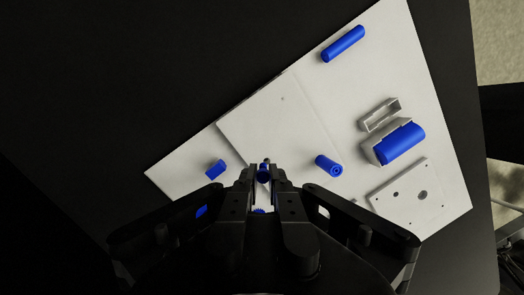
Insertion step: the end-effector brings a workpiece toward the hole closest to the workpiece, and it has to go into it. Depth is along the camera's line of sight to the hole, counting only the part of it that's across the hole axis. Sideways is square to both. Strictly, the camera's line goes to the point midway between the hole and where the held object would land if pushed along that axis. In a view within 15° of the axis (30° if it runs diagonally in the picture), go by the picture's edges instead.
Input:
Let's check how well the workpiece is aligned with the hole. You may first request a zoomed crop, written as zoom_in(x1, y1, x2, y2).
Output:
zoom_in(220, 120, 320, 220)
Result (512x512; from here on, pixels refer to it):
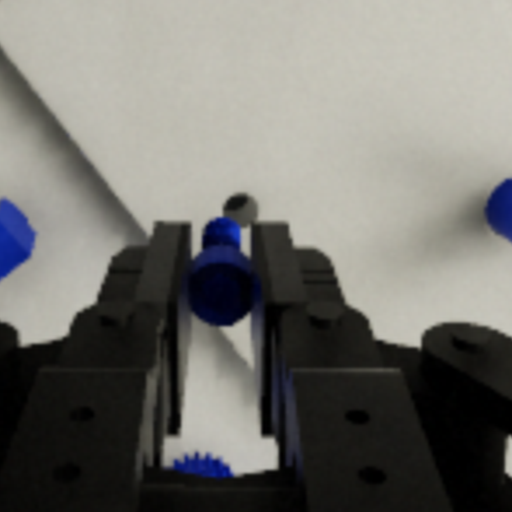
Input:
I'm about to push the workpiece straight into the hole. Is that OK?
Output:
No. Tilt the workpiece's rear end 8° to the right, pivoting on its leading end. Move the workpiece 6.2 mm to the right and 8.0 mm away from the viewer. Then push it straight in.
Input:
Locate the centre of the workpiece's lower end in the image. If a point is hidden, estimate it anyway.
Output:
(221, 234)
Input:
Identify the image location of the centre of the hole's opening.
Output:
(240, 211)
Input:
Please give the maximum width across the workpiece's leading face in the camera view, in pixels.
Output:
39 px
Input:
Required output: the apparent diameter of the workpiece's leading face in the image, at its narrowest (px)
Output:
36 px
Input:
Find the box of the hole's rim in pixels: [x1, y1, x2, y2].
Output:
[223, 193, 258, 228]
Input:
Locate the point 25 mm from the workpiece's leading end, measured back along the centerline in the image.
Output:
(220, 286)
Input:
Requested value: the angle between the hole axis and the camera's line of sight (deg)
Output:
21°
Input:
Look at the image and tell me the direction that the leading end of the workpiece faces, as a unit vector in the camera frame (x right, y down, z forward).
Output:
[0.01, -0.27, 0.96]
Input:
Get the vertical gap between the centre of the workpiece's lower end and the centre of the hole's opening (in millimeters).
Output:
29.4 mm
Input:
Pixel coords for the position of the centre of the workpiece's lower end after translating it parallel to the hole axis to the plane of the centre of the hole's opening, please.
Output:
(205, 193)
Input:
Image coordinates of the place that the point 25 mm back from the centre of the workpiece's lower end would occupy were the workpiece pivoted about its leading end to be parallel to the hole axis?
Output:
(239, 282)
